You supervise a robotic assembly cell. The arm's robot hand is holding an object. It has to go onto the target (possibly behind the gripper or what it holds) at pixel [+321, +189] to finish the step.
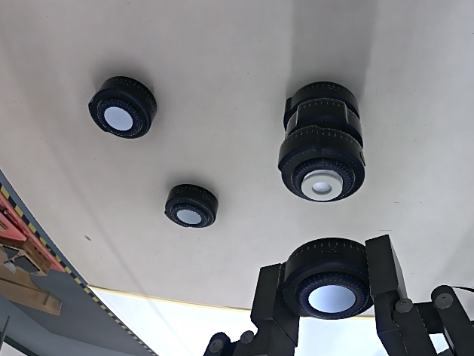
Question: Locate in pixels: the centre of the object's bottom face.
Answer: (329, 270)

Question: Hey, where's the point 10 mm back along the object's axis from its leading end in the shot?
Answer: (329, 294)

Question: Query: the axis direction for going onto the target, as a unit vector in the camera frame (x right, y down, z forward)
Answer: [0.07, -0.69, 0.72]

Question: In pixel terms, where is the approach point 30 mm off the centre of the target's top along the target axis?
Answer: (319, 267)

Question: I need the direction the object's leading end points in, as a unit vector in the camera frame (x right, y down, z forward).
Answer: [0.08, -0.49, 0.87]

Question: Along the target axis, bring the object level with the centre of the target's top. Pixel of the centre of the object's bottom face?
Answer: (330, 201)

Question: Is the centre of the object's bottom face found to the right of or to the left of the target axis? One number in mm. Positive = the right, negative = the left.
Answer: +3.0

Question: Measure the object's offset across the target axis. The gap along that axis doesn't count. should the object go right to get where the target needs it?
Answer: no

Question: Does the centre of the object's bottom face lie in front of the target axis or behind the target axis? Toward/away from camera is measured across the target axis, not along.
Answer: Behind

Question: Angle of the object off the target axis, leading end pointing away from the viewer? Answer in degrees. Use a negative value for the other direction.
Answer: +15

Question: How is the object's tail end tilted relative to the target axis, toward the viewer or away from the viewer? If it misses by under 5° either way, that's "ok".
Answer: Toward
